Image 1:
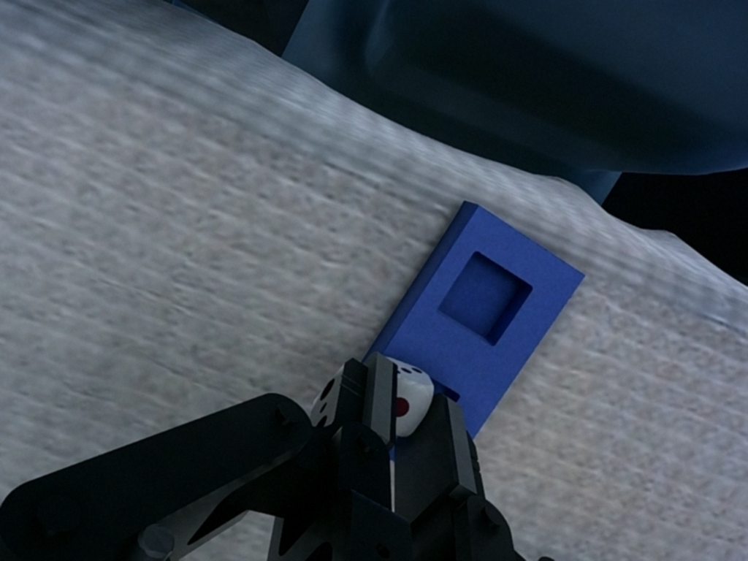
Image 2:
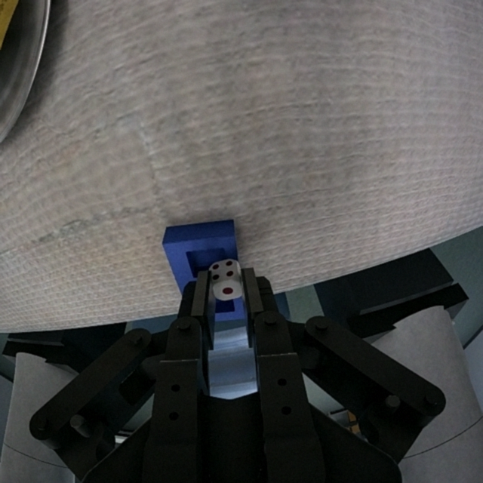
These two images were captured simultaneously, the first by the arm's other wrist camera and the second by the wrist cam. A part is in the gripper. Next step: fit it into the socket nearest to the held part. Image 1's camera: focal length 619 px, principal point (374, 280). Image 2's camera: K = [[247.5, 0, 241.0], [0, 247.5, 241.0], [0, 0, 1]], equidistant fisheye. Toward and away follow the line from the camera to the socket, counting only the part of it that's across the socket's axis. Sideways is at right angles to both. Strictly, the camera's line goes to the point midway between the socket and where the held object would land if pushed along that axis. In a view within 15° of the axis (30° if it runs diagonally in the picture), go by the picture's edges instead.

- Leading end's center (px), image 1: (391, 385)
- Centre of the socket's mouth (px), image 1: (412, 407)
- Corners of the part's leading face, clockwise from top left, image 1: (377, 352), (427, 370), (406, 418), (356, 400)
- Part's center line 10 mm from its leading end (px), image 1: (396, 398)
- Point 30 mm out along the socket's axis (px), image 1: (431, 454)
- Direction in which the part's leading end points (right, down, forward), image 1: [-0.09, -0.20, 0.98]
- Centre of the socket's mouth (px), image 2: (207, 263)
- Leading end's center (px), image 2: (226, 269)
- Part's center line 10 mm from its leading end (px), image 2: (227, 282)
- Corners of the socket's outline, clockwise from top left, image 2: (185, 251), (224, 247), (228, 274), (193, 278)
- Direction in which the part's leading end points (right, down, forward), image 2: [-0.09, -0.62, 0.78]
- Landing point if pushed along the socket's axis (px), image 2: (226, 266)
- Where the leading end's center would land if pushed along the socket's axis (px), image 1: (390, 382)
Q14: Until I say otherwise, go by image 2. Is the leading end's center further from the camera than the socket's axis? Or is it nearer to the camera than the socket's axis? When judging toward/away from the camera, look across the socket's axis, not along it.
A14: Further
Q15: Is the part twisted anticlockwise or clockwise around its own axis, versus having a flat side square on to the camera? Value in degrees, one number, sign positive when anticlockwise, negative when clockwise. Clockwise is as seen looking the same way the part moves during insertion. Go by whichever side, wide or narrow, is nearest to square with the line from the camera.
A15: +15
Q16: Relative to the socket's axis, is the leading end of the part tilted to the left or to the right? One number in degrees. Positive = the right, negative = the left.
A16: -1
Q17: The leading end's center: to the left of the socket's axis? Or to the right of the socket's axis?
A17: Right
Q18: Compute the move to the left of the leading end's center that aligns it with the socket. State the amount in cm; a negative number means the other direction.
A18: +1.07
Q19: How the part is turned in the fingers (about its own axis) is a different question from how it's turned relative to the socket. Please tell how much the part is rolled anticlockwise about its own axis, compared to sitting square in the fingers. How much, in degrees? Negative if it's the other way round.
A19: +13
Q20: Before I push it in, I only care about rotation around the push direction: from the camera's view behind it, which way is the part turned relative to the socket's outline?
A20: Counterclockwise
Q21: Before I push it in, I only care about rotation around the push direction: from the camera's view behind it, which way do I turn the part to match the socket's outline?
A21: Clockwise
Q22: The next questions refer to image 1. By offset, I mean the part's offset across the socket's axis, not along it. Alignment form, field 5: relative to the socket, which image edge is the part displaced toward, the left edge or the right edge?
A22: Left edge
